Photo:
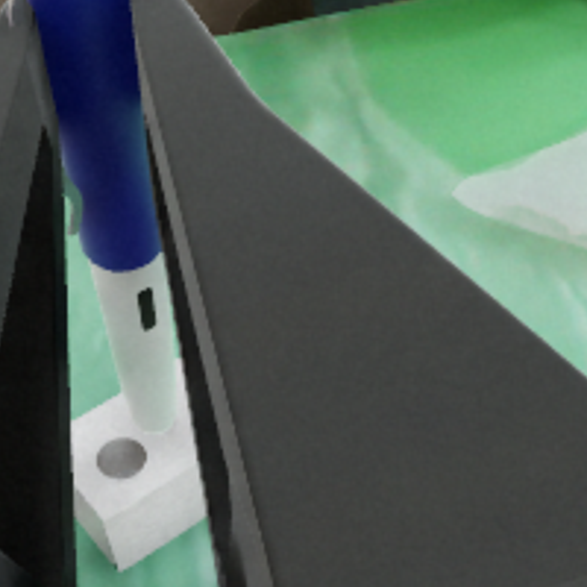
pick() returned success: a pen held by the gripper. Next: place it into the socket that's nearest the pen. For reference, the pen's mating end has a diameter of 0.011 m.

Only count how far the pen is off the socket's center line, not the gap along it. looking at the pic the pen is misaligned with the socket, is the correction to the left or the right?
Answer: to the left

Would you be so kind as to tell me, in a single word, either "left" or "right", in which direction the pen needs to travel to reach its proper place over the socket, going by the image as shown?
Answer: left

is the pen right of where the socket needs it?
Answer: yes

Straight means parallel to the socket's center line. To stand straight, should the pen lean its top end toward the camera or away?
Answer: away
